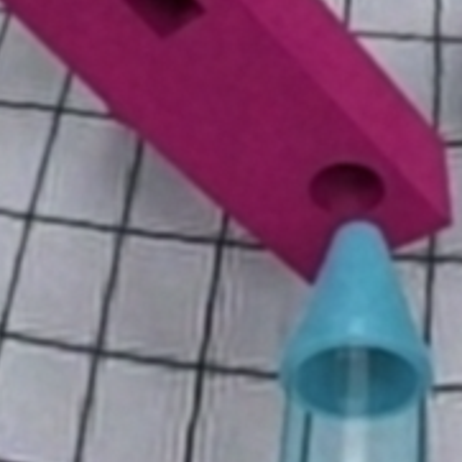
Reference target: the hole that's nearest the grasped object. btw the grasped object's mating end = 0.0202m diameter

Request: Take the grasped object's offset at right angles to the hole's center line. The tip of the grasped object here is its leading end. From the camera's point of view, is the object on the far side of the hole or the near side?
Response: The near side
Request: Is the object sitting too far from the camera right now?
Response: No
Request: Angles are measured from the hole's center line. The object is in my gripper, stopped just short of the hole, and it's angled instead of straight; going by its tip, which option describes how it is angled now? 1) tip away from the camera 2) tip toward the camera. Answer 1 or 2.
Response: 1
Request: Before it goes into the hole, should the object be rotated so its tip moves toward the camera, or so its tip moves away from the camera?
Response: It should be rotated so its tip moves toward the camera.
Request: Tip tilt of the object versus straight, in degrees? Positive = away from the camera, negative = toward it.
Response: +5°
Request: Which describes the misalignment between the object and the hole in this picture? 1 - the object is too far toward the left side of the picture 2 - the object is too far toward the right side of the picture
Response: 2
